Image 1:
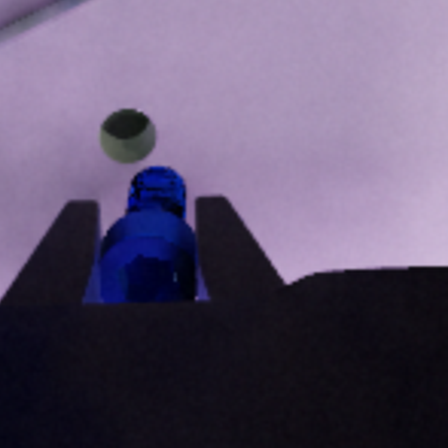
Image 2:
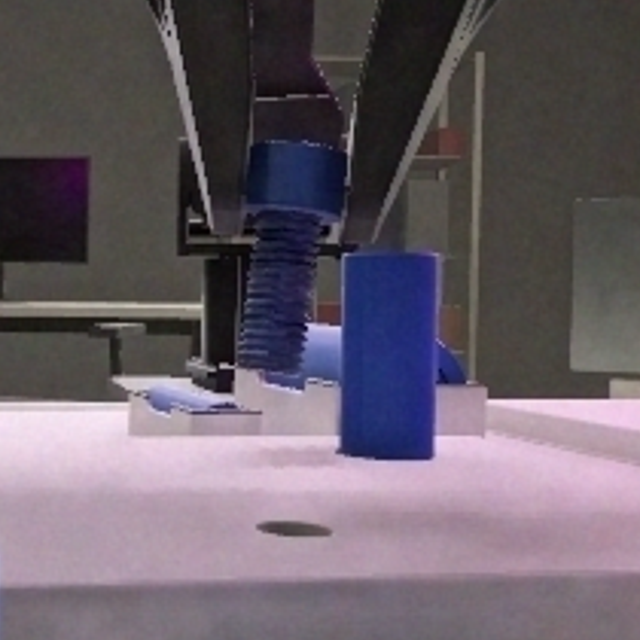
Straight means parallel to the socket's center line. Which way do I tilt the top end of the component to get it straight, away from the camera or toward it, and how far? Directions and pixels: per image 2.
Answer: Toward the camera, 5.9 degrees
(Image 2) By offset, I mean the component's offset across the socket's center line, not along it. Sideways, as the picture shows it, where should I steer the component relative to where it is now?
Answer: Further right
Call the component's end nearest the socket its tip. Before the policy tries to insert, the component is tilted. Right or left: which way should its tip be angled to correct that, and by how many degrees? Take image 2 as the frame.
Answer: Right, 7.3 degrees
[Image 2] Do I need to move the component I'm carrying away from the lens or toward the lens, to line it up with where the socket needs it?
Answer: I need to move it toward the lens.
